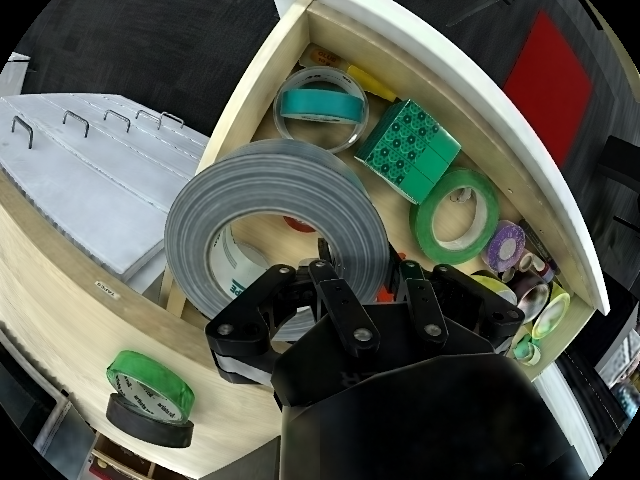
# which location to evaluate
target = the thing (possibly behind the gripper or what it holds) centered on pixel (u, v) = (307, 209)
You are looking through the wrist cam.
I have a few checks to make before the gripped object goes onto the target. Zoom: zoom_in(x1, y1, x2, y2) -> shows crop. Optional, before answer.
zoom_in(120, 30, 430, 340)
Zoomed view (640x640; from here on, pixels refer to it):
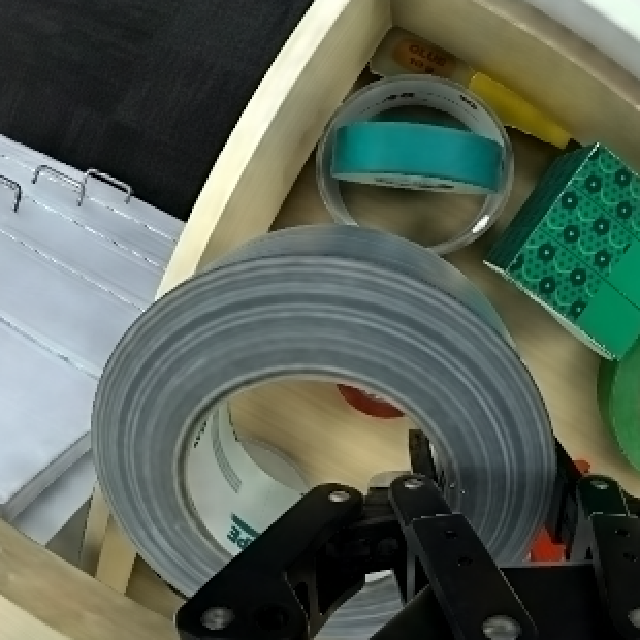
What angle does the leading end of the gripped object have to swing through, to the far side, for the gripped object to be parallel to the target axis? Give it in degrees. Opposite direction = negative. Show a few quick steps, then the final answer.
If it were straight, the gripped object would be seen about 24° from end-on
It's seen about 30° from end-on
Its back end leans 30 - 24 = 6° to the far side, so its leading end points to the near side
Final answer: 6
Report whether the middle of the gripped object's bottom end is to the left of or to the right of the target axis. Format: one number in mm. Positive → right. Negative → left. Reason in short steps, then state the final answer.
Leading end at (330,416), target at (386,370)
Gap along the axis ≈ 74.9 mm
Pushed straight on, it lands at (352,360)
Its miss has a component of 35.7 px left
Scale that way ≈ 2.0 px/mm
Offset = 35.7 / 2.0 = 17.8 mm
Final answer: -17.8
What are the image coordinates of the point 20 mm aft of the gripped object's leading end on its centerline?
(324,446)
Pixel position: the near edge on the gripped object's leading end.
(379,228)
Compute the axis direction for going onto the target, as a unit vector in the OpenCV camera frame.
[0.00, -0.41, 0.91]
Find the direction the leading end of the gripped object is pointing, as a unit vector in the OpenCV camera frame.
[-0.03, -0.52, 0.85]
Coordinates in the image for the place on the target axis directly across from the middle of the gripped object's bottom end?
(377,430)
